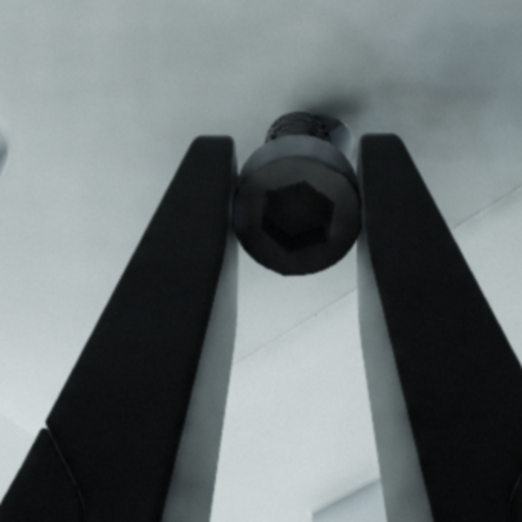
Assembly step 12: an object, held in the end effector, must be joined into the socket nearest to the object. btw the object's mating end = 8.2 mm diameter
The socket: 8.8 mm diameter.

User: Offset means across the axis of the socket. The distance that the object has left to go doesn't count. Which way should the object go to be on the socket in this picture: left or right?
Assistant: right
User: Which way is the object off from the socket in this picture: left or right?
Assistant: left
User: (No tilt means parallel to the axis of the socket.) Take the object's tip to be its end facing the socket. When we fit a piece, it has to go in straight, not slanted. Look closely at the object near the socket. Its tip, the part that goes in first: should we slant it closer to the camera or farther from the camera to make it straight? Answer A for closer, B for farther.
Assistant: A
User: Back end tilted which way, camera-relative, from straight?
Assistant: Toward the camera.
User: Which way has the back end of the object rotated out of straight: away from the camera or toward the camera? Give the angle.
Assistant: Toward the camera, 17.7°
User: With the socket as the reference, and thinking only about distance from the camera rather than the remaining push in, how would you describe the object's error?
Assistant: Closer to the camera than the target
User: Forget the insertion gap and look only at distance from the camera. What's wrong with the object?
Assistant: Too close to the camera.
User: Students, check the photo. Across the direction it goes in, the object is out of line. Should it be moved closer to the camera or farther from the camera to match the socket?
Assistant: Farther
